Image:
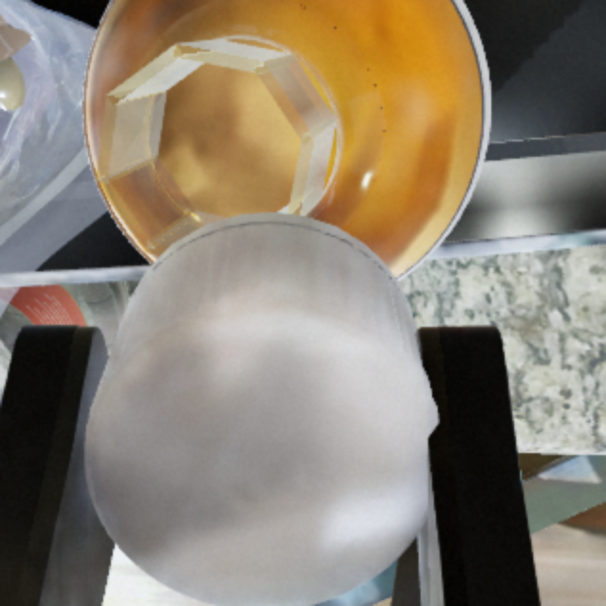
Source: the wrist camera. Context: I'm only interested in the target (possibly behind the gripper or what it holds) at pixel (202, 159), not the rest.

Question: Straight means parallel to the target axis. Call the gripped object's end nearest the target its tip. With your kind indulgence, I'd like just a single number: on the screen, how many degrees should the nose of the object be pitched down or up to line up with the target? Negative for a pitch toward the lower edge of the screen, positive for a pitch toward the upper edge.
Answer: -6°
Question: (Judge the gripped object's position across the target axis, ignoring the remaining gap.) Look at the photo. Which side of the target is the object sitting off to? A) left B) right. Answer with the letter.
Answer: B
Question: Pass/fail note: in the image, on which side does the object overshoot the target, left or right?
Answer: Right
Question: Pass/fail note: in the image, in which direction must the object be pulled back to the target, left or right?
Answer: Left
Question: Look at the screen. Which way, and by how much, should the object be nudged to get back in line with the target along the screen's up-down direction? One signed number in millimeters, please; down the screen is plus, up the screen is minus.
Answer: -18 mm
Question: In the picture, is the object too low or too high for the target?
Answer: It's too low in the picture.
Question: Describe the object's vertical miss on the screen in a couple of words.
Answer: Too far down
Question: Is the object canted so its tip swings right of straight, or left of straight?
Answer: Left
